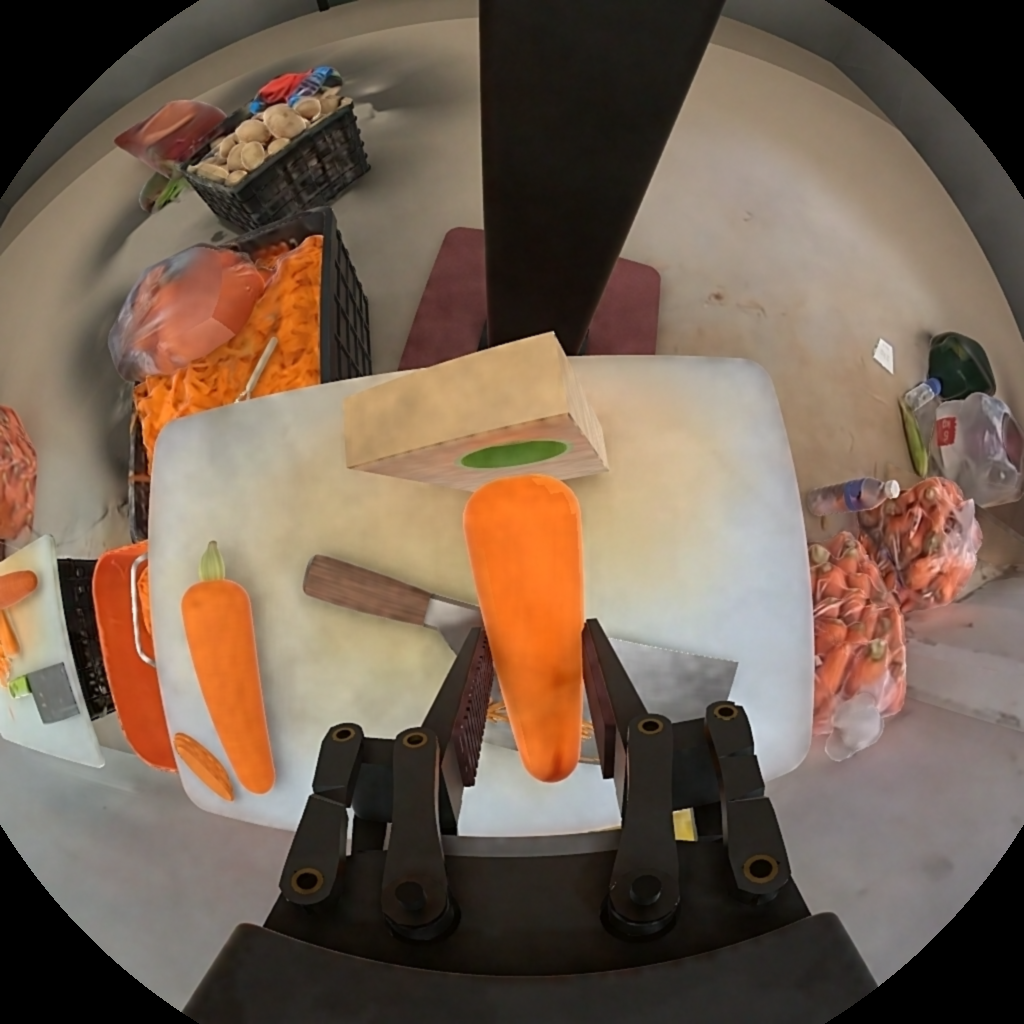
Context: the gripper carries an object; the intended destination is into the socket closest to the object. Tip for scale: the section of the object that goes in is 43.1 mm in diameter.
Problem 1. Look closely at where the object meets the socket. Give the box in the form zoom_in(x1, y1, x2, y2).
zoom_in(240, 360, 780, 900)
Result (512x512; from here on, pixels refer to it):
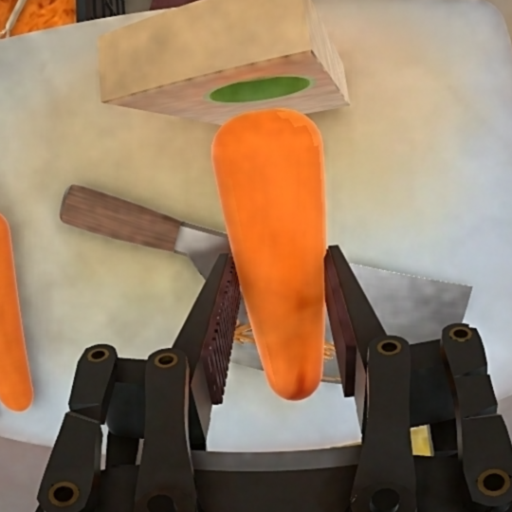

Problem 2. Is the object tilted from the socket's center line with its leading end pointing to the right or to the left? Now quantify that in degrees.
1 degree right

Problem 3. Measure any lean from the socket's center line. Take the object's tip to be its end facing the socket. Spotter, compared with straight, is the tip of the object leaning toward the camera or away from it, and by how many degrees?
Toward the camera, 8°

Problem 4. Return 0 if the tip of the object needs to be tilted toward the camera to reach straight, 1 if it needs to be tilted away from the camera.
1

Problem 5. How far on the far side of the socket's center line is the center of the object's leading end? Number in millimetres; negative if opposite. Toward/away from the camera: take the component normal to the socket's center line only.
-8.7

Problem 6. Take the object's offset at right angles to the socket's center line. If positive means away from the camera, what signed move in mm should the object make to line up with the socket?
+8.7 mm
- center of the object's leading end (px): [262, 110]
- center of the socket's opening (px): [260, 90]
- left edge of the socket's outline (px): [209, 98]
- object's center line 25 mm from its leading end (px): [269, 170]
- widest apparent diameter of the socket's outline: 102 px
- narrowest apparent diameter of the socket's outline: 22 px
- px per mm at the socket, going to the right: 2.3
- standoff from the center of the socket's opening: 10.1 mm
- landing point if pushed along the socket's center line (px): [258, 86]
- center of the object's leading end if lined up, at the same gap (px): [263, 113]
